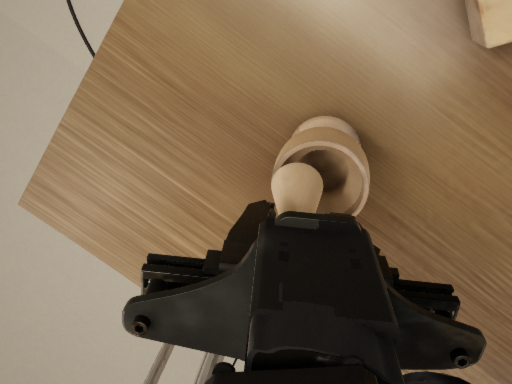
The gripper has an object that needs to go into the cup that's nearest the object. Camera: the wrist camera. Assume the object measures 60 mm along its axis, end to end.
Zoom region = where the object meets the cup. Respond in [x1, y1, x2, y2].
[190, 50, 410, 270]
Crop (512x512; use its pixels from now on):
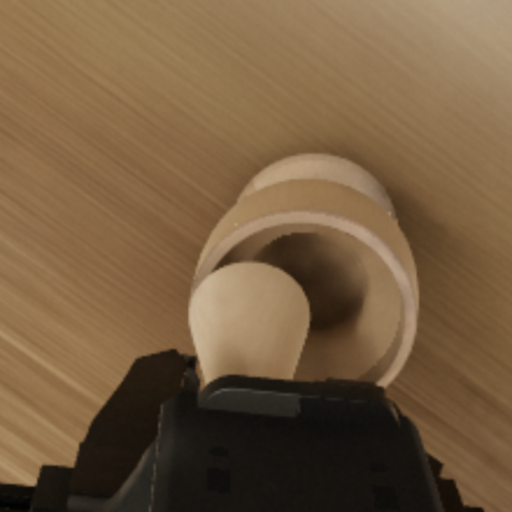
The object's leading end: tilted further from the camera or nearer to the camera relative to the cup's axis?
nearer
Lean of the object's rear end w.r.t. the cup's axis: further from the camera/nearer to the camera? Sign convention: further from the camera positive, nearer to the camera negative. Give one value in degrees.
4
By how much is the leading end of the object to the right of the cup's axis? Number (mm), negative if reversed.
-10.7
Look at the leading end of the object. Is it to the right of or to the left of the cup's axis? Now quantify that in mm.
left, 10.7 mm
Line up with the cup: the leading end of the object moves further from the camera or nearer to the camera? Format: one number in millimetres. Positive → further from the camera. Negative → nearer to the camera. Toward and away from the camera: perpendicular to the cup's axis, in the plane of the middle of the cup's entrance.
0.2
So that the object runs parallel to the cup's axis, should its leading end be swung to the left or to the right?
right
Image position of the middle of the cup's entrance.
(300, 319)
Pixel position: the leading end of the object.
(249, 316)
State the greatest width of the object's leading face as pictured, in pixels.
121 px
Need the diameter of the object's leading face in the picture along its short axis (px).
107 px
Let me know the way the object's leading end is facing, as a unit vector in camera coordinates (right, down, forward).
[0.08, -0.47, 0.88]
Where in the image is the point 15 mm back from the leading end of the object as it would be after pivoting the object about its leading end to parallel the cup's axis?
(242, 345)
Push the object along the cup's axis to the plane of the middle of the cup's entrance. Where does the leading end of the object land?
(250, 309)
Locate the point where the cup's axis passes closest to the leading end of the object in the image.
(300, 326)
